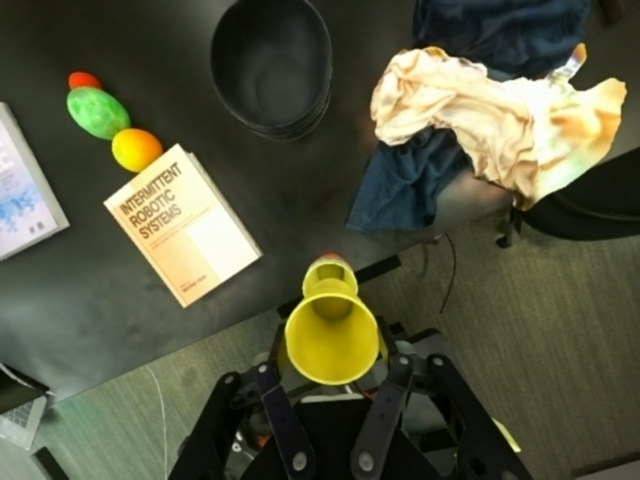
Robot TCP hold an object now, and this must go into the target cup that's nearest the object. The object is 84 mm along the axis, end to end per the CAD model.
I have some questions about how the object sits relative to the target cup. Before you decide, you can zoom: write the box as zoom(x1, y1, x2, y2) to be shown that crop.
zoom(260, 230, 390, 360)
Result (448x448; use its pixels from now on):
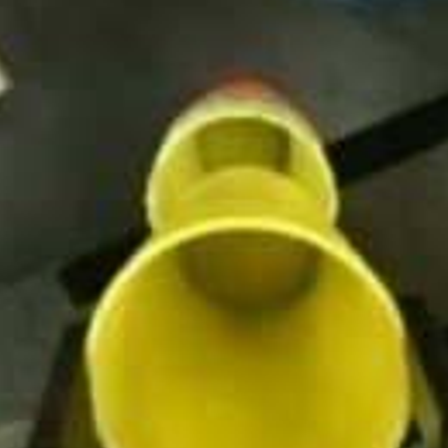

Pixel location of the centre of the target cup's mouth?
(241, 203)

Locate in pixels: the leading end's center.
(247, 240)

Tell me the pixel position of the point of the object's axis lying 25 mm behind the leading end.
(247, 271)

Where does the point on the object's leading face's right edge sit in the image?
(324, 243)

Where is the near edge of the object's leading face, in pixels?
(248, 165)

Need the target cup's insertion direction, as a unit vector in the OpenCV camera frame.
[0.06, -0.13, 0.99]

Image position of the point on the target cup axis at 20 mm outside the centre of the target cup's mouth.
(240, 222)

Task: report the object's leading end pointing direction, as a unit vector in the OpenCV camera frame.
[0.06, -0.09, 0.99]

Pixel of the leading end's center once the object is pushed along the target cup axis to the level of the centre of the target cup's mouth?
(247, 202)

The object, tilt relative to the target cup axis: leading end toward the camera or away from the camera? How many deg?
2° away

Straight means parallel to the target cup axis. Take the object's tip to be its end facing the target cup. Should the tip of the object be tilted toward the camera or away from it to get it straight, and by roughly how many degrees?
Toward the camera, 2°

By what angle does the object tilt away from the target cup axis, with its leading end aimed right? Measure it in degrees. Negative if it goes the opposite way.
0

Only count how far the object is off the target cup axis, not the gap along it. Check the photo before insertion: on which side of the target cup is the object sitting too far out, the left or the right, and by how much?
The right, 2.6 mm

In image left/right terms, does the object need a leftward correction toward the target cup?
Yes
